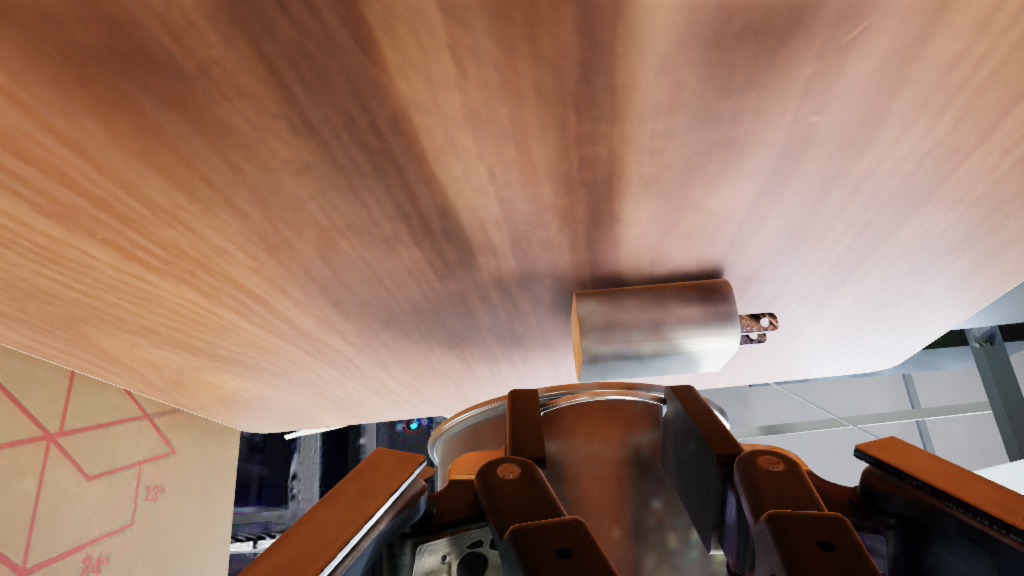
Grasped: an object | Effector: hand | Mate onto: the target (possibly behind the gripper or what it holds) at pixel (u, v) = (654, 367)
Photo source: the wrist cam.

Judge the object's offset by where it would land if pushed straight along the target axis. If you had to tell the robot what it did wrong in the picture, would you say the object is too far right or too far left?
I'd say it's too far left.
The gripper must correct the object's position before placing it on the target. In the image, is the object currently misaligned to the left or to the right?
To the left
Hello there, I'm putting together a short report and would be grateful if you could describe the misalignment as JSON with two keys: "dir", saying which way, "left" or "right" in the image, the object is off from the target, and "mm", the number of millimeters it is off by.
{"dir": "left", "mm": 27}
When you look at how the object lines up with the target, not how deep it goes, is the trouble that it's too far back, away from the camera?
Yes
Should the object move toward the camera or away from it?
toward
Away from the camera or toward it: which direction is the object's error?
Away from the camera.
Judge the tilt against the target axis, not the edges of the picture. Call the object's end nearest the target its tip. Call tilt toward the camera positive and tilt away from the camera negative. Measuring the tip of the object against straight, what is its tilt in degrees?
-8.6°
